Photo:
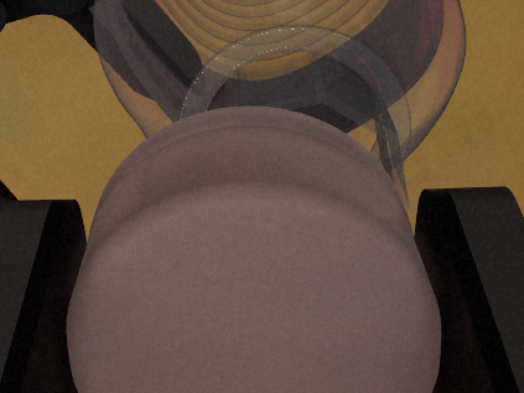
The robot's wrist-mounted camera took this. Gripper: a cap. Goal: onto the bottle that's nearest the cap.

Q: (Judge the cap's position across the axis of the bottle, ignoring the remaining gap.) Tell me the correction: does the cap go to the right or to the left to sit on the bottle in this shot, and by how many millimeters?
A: To the right, 6.4 millimeters
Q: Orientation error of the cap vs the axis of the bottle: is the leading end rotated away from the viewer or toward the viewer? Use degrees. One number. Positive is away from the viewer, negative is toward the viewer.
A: 1.7
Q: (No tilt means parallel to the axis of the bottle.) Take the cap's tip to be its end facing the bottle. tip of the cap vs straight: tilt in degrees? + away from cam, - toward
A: +1.7°
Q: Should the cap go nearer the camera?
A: No
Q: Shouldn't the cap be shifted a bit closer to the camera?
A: No
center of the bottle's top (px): (302, 191)
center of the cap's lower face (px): (248, 251)
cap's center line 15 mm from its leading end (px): (250, 345)
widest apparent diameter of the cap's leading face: 317 px
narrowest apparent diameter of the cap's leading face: 272 px
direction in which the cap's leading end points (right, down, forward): [0.06, -0.39, 0.92]
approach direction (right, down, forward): [0.06, -0.42, 0.91]
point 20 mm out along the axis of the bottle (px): (316, 288)
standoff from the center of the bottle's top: 18.5 mm
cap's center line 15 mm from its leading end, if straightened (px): (251, 349)
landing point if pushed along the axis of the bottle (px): (246, 167)
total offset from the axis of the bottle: 7.6 mm
